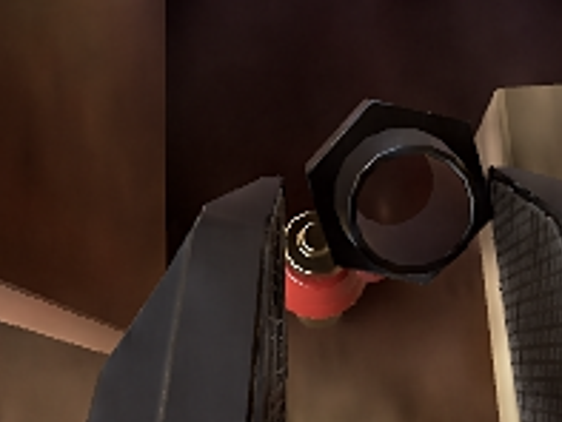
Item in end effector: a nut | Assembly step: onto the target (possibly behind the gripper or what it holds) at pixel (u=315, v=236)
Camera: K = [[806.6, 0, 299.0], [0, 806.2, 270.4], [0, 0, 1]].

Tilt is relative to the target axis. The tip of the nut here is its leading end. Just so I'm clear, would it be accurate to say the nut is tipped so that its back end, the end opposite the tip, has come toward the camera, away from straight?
Yes
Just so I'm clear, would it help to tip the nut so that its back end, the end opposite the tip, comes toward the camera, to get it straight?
No
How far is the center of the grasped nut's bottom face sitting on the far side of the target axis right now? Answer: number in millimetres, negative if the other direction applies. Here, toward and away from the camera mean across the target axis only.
+6.4
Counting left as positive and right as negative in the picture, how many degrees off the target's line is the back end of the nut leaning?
-3°
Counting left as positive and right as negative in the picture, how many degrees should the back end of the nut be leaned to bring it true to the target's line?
3°
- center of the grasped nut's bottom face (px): (389, 181)
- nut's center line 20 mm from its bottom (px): (404, 199)
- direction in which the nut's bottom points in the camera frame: [0.02, -0.22, 0.98]
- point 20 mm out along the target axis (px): (313, 193)
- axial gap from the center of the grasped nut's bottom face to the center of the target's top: 9.9 mm
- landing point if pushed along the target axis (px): (385, 203)
